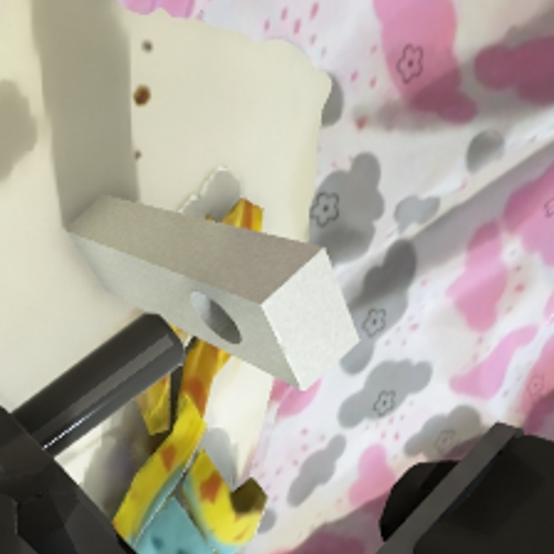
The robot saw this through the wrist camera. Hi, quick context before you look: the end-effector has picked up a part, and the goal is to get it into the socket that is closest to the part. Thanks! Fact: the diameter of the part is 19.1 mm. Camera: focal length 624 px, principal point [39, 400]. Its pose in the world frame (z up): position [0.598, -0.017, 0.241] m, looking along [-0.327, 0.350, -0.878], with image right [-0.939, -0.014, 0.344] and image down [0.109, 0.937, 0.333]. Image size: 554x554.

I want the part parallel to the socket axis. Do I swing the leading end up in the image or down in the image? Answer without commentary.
up
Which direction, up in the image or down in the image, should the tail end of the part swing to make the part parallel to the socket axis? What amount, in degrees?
down, 6°
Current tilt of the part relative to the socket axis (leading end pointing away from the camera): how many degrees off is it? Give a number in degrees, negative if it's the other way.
-8
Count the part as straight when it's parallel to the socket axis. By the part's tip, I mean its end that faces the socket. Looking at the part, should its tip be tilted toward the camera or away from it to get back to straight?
away
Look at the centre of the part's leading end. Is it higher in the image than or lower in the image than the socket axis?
higher
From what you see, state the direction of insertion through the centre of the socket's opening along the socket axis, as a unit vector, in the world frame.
[-0.78, -0.62, 0.00]
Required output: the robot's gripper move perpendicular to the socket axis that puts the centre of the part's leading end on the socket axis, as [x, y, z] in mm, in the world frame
[-3.3, 4.2, 2.7]
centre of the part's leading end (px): [170, 331]
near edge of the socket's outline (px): [225, 310]
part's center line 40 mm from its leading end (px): [63, 412]
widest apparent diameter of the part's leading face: 56 px
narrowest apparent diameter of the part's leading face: 7 px
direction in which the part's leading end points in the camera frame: [0.80, -0.60, -0.11]
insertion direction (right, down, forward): [0.74, -0.67, 0.04]
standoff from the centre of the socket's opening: 12.7 mm
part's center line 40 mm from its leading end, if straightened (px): [70, 422]
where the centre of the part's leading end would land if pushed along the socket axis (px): [202, 303]
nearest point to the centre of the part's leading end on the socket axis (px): [184, 347]
